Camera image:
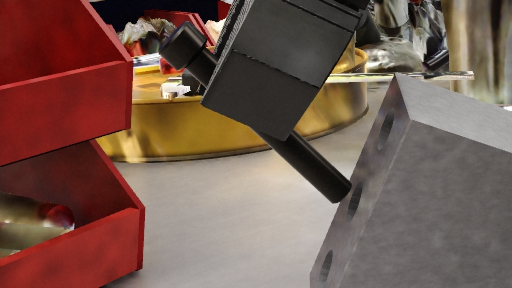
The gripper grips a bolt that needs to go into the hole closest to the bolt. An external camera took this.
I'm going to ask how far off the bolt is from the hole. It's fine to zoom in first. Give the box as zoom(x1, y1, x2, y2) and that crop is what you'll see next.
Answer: zoom(240, 90, 410, 260)
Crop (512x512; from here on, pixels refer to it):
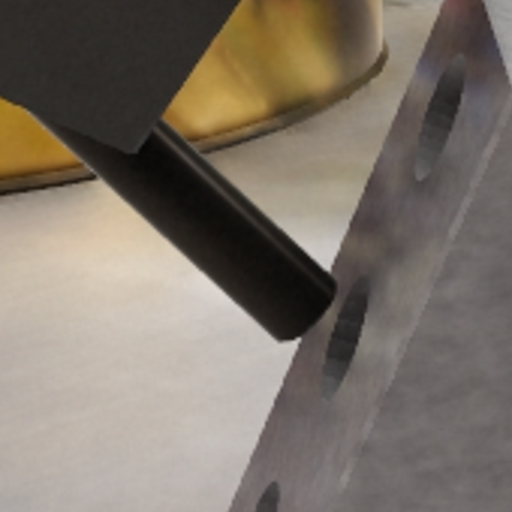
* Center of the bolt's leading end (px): (308, 313)
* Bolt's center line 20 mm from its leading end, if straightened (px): (118, 251)

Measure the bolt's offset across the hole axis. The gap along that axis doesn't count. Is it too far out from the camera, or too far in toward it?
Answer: Too far out from the camera, 3.1 mm.

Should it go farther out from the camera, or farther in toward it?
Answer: Farther in toward the camera, 3.1 mm.
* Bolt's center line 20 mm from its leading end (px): (166, 181)
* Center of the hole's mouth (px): (344, 337)

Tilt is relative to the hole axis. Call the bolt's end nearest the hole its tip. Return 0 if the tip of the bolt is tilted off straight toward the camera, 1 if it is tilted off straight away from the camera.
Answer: 1

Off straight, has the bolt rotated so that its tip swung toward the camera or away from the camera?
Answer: Away from the camera
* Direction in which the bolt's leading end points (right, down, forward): [0.72, 0.66, 0.23]

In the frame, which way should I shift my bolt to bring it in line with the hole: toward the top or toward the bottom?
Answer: bottom
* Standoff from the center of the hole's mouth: 3.5 mm
